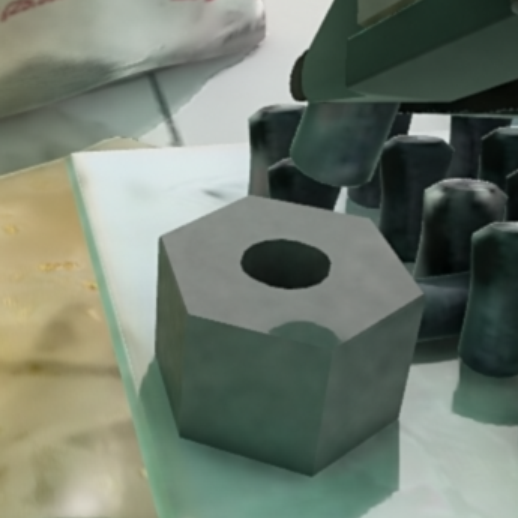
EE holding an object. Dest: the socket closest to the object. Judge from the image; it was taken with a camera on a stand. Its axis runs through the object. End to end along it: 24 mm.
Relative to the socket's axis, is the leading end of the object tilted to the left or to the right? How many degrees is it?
12° left

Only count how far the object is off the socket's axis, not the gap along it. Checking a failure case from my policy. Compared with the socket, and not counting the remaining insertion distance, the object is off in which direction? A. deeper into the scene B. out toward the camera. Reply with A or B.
B

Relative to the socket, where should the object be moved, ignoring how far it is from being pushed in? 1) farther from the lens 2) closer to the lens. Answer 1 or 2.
1

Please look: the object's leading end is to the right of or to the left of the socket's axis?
right

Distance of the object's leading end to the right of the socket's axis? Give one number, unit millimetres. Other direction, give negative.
4.2

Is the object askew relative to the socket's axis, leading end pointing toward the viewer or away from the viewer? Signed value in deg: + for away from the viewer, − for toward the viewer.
-5

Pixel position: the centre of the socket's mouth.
(285, 262)

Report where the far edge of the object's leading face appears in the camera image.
(329, 151)

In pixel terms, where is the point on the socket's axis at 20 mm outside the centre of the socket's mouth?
(299, 148)

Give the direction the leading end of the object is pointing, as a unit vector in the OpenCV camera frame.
[-0.19, 0.85, 0.49]

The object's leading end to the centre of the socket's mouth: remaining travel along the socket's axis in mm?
20.6 mm

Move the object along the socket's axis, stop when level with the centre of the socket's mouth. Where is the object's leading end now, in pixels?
(311, 288)
